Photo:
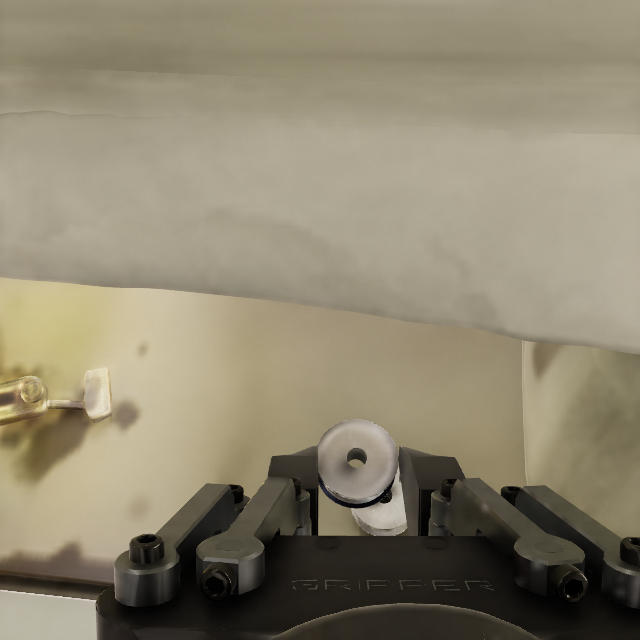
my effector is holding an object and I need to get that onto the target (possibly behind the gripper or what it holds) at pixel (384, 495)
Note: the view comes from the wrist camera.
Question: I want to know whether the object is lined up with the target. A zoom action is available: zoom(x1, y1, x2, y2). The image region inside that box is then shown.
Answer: zoom(220, 400, 430, 610)
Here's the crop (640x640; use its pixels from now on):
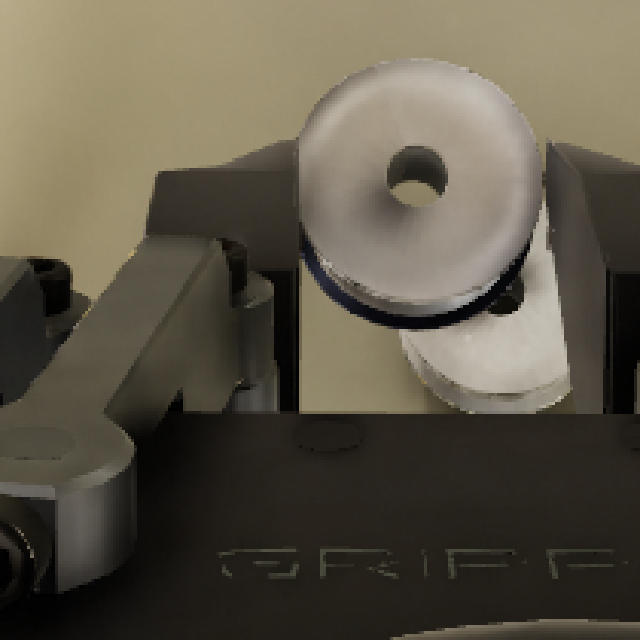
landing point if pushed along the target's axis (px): [416, 334]
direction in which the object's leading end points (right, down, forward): [0.00, 0.50, 0.86]
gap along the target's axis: 4.4 cm
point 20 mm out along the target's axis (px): [504, 235]
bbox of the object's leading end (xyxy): [291, 96, 533, 331]
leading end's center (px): [412, 210]
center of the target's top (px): [500, 290]
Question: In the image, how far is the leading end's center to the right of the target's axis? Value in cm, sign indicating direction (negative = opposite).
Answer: -1.0
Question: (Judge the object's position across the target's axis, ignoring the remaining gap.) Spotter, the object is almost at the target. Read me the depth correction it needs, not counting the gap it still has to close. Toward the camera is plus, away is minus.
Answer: -6 mm
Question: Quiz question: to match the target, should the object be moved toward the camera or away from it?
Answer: Away from it
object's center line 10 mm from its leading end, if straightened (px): [411, 176]
